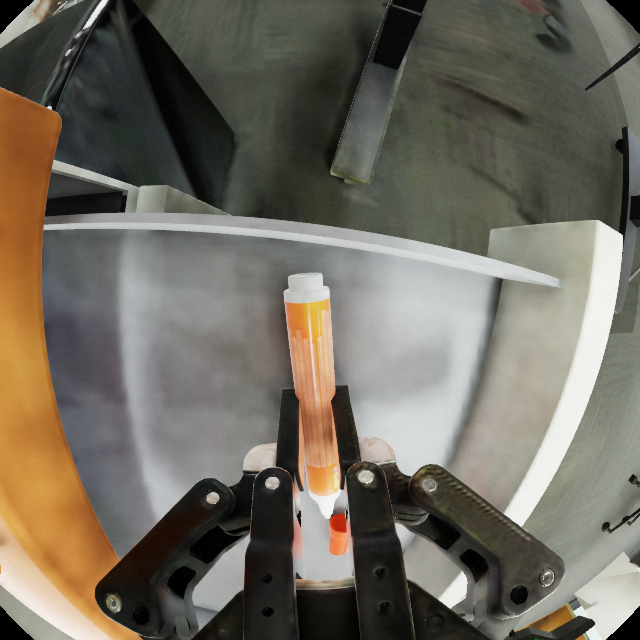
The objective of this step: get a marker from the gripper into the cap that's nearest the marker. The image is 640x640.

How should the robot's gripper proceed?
Swing the marker's rear end 7 deg to the right and 5 deg further from the camera, pivoting on its leading end. Move the marker 8.5 mm to the right. Then push it straight in.
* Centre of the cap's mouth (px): (342, 523)
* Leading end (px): (327, 517)
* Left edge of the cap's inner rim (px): (330, 521)
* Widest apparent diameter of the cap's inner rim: 23 px
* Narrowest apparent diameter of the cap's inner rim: 17 px
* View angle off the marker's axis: 36 deg
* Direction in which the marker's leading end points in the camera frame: [0.07, 0.96, 0.27]
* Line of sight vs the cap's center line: 39 deg
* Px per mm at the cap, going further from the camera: 1.3
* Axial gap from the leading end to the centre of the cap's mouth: 1.7 mm
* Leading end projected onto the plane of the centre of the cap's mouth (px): (327, 518)
